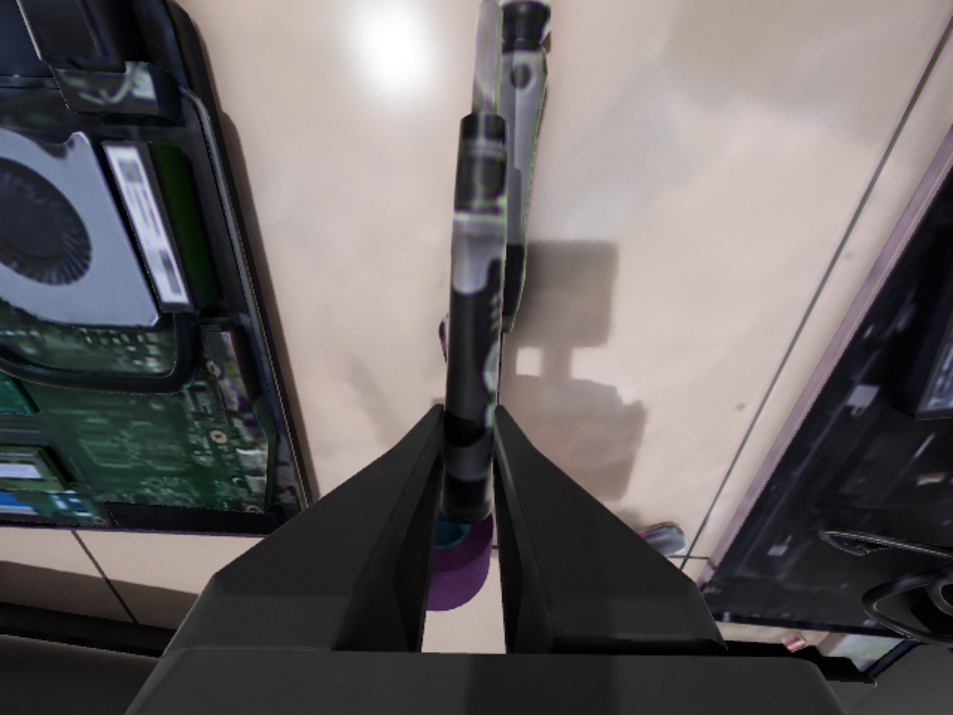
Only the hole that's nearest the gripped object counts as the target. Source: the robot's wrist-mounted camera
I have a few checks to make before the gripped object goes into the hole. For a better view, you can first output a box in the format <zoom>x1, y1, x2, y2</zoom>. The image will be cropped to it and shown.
<zoom>330, 320, 590, 580</zoom>
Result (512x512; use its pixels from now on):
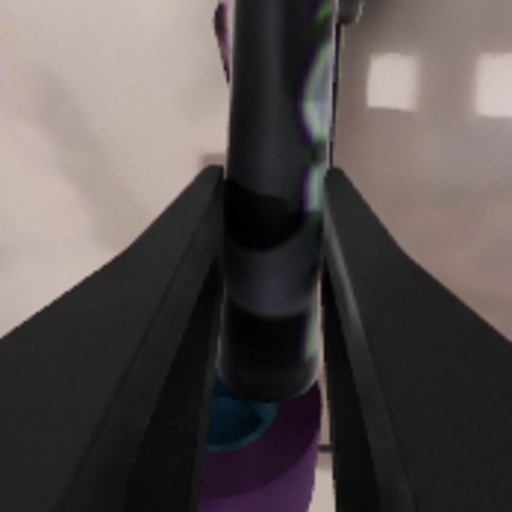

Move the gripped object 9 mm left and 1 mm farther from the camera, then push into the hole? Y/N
No. Tilt the gripped object's rear end 7.4° closer to the camera, pivoting on its leading end. Then make that move, and guide it straight in.

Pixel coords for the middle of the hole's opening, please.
(219,396)

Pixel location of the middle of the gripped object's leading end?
(268,369)

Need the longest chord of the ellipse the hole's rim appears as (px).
106 px

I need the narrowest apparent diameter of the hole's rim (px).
90 px

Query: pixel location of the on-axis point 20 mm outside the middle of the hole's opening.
(220,316)

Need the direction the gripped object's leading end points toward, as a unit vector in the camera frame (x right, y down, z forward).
[-0.05, 0.95, 0.32]
